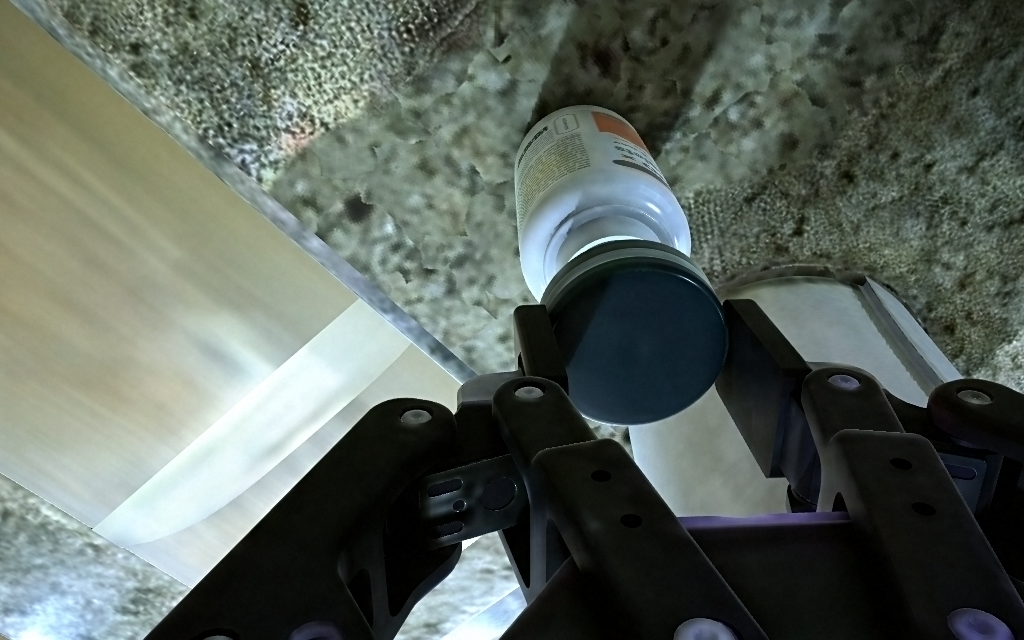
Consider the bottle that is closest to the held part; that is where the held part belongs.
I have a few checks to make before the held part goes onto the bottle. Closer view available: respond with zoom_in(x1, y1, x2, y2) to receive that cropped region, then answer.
zoom_in(410, 130, 800, 520)
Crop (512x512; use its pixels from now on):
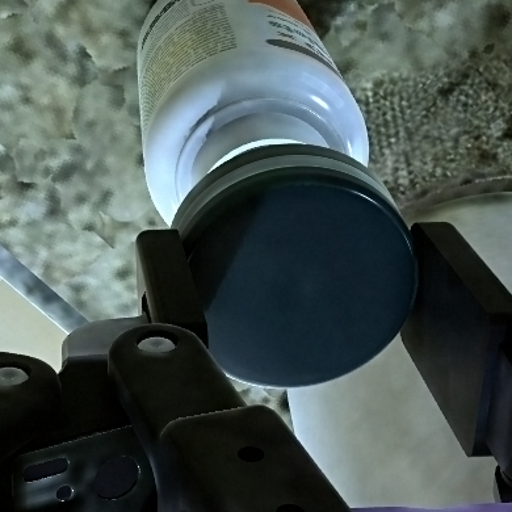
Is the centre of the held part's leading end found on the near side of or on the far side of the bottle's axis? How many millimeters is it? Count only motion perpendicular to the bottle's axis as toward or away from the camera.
near side, 10.0 mm
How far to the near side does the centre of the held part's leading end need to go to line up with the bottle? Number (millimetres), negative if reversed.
-10.0
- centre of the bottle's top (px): (271, 210)
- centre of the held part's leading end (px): (283, 250)
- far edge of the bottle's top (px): (290, 273)
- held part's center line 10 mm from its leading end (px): (292, 280)
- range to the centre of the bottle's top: 21.1 cm
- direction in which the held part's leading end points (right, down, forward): [-0.02, -0.48, 0.88]
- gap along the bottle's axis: 34.3 mm
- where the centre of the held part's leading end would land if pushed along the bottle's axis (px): (258, 167)
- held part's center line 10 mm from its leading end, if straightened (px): (292, 280)
